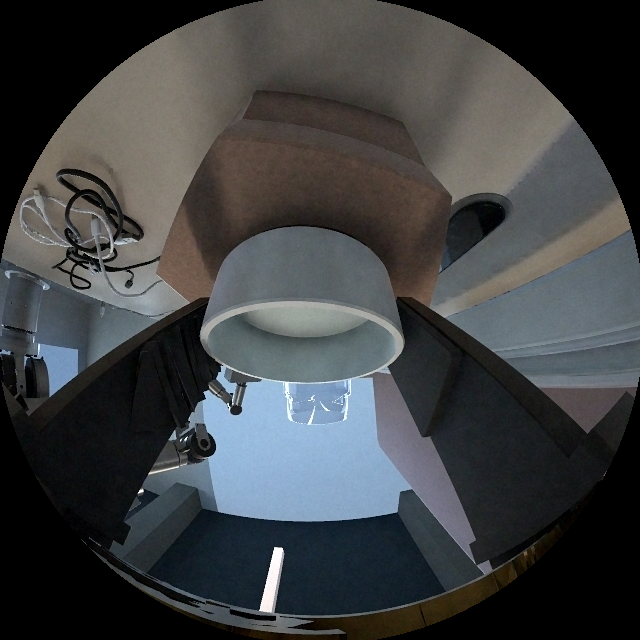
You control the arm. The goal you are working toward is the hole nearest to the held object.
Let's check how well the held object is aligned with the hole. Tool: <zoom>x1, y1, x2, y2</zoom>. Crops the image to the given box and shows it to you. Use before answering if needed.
<zoom>150, 140, 440, 430</zoom>
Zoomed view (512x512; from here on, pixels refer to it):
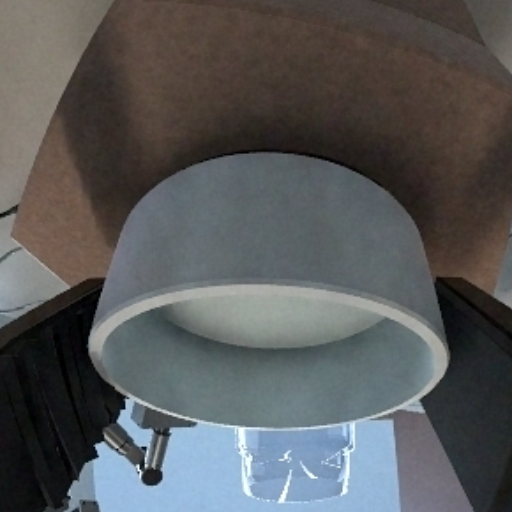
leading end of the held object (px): (270, 273)
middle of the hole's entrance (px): (271, 264)
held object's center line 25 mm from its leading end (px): (266, 376)
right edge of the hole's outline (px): (407, 269)
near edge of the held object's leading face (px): (274, 148)
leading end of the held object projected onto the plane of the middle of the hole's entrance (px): (271, 245)
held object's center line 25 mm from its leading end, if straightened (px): (269, 376)
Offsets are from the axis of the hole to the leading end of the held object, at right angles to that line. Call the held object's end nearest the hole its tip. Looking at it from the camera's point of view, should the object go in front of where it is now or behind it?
behind
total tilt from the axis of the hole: 2°
